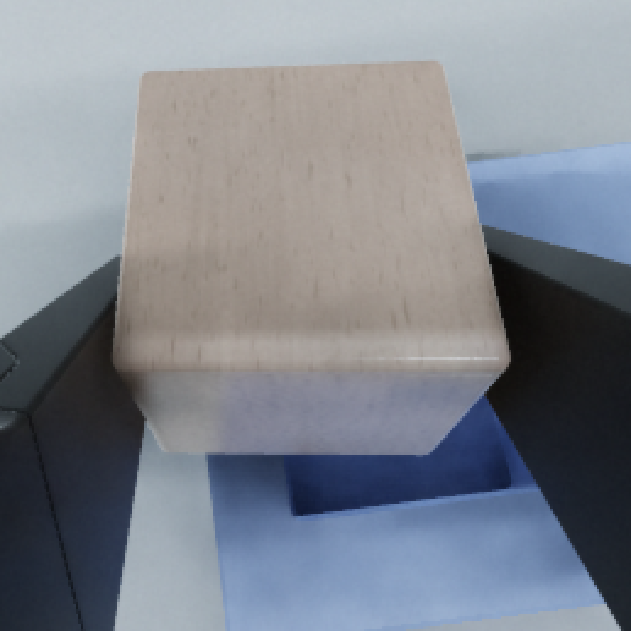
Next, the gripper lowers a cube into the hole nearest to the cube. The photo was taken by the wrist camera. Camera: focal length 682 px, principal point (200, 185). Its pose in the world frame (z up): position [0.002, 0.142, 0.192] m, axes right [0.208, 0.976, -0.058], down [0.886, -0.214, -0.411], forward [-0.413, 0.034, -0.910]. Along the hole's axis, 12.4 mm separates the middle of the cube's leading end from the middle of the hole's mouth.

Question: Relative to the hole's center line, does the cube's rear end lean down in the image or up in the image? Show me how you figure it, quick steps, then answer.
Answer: Leading end at (288, 324)
30 mm back along its center line: (293, 247)
If it were straight, that would be at (300, 277)
The difference has a component of 30.9 px up in the image
At about 6.58 px/mm, that's 30.9 / 6.58 = 4.7 mm
Its rear end leans asin(4.7 / 30) = 9° that way, so its leading end points down in the image
=> up

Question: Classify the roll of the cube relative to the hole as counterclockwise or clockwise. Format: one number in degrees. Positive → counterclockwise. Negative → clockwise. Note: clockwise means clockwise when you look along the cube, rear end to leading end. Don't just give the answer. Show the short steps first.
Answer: Across its leading end, its midline runs from (167, 325) to (412, 323)
Matched to the hole, that would run from (167, 340) to (409, 308)
So it's rolled about 8° clockwise
=> -8

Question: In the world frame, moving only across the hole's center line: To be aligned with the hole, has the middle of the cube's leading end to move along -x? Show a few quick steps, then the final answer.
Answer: Move right ≈ 21.7 mm, along [0.21, 0.98, 0.00]
Move down in the image ≈ 4.8 mm, along [0.98, -0.21, 0.00]
x: 21.7 × 0.21 + 4.8 × 0.98 = 9.3 mm
=> no

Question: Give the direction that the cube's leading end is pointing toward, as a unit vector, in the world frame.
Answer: [0.16, -0.01, -0.99]

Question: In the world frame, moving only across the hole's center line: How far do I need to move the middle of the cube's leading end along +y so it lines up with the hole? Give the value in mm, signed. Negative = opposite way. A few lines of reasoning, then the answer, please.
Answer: Move right ≈ 21.7 mm, along [0.21, 0.98, 0.00]
Move down in the image ≈ 4.8 mm, along [0.98, -0.21, 0.00]
y: 21.7 × 0.98 + 4.8 × -0.21 = 20.3 mm
=> 20.3

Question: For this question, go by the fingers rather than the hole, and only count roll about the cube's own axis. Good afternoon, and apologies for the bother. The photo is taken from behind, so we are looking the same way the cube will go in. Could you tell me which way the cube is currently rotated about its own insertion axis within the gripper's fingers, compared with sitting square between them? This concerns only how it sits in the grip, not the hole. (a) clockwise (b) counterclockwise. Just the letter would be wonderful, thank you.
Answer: a

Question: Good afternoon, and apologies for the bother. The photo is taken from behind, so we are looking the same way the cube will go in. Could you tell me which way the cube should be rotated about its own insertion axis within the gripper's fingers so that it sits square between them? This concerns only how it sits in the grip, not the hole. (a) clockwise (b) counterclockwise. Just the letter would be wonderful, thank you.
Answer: b

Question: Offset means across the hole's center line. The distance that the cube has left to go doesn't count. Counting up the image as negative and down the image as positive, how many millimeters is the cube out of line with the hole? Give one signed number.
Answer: -4.8 mm

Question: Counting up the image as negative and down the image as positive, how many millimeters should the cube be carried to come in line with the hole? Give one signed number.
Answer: +4.8 mm

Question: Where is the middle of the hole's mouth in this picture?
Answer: (396, 361)

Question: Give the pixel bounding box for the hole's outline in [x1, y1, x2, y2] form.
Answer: [250, 224, 568, 523]

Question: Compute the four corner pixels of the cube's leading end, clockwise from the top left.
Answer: (172, 219), (395, 214), (433, 457), (160, 455)

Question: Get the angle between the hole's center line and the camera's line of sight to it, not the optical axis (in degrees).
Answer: 16

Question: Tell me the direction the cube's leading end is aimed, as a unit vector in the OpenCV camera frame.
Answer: [0.08, 0.55, 0.83]

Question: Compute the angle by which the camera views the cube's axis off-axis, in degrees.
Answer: 22

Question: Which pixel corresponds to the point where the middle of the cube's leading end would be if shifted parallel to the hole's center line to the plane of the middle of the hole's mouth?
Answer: (284, 338)

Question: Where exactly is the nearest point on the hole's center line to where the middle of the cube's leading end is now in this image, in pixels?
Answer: (411, 349)
